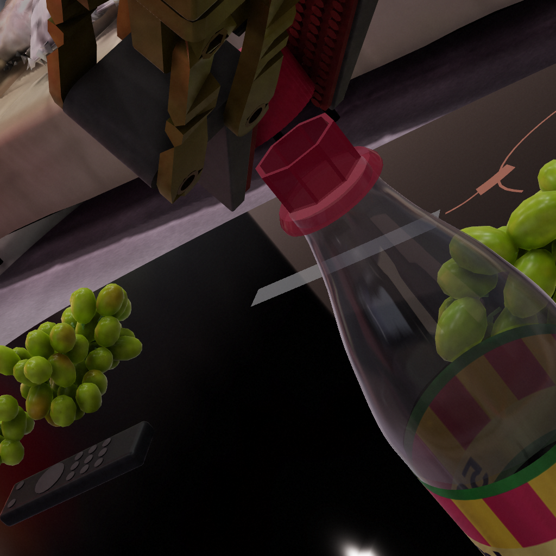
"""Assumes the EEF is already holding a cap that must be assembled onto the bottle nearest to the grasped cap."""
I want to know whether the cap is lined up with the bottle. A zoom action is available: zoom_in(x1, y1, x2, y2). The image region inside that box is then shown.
zoom_in(210, 70, 390, 250)
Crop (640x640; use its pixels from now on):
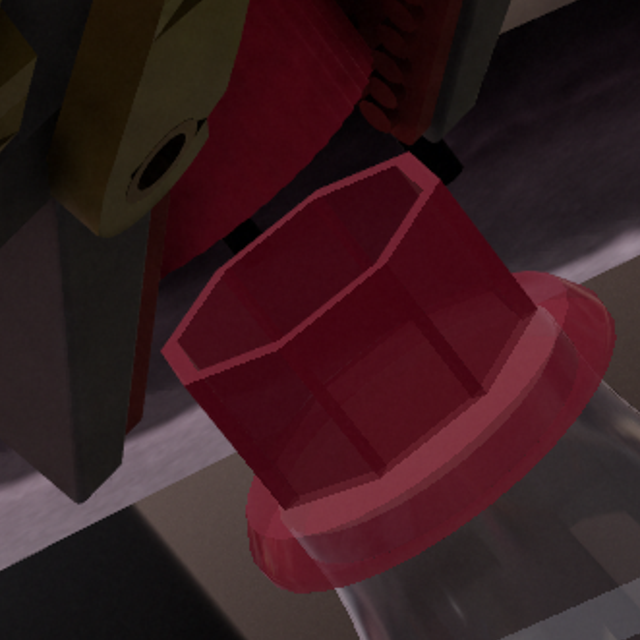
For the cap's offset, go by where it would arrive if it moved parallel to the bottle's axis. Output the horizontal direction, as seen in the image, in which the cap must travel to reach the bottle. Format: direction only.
right
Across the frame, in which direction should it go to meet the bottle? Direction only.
right
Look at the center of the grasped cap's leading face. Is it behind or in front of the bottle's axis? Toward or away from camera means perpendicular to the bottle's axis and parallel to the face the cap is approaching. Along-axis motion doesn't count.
behind
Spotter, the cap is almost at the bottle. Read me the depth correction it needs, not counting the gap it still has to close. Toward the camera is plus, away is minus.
+3.3 mm
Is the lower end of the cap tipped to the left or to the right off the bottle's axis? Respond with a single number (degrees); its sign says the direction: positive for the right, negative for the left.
-1
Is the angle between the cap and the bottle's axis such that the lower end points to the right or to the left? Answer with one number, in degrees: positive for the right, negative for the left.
-1
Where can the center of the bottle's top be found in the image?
x=297, y=266
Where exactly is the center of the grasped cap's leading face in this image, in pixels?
x=200, y=176
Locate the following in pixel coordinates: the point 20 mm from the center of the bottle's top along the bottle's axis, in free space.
x=130, y=52
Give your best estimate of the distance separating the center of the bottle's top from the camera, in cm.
27.6 cm
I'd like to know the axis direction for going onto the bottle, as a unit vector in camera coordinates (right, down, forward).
[0.59, 0.70, 0.39]
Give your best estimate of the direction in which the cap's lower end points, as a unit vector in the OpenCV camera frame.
[0.59, 0.71, 0.39]
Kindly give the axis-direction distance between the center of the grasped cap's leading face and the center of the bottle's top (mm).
8.8
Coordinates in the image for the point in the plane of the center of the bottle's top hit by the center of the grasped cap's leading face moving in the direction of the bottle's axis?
x=273, y=268
